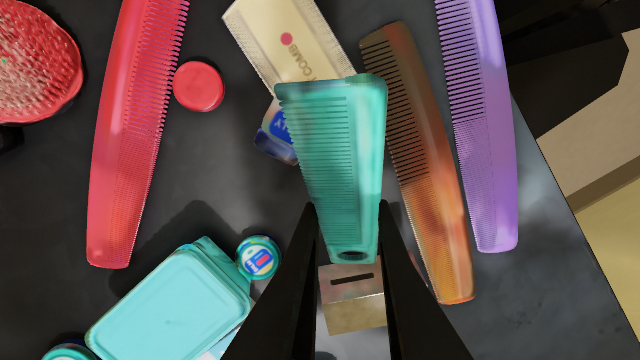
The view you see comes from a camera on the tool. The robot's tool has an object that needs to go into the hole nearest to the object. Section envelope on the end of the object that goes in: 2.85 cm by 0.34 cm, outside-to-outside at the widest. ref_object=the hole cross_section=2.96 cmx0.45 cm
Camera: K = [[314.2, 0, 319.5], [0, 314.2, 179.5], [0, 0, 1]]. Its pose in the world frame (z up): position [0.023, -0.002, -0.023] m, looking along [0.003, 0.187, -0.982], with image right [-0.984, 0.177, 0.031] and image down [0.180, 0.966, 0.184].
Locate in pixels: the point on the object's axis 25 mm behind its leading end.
[351, 248]

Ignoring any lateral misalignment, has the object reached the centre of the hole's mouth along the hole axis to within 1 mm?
no

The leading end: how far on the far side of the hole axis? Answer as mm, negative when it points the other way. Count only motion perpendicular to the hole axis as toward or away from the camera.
0

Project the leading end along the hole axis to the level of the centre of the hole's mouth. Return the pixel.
[356, 278]

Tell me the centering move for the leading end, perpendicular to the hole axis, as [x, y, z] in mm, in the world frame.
[2.7, 0.0, -0.1]

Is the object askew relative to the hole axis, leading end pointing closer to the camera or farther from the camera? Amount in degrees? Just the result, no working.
26° farther

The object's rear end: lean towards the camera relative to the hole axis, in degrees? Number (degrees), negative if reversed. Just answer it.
26

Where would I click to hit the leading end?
[353, 261]

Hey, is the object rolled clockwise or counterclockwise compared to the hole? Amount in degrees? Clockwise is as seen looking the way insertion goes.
12° clockwise

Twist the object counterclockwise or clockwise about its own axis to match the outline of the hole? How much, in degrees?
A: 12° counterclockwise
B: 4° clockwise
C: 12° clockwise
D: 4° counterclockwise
A

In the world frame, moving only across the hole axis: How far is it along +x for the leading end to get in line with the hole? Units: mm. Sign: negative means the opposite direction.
3

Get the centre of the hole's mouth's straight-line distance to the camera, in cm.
22.0 cm

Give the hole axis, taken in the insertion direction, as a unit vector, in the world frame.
[0.00, 0.93, -0.36]

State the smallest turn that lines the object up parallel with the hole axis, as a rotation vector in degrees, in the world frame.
[26, -1, -2]

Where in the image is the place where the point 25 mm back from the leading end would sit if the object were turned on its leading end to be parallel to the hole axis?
[349, 231]

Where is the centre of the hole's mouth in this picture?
[352, 278]

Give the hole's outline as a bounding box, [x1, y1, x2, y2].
[329, 272, 374, 285]

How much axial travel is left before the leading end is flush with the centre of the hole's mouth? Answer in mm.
16 mm

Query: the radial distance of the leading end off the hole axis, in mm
3
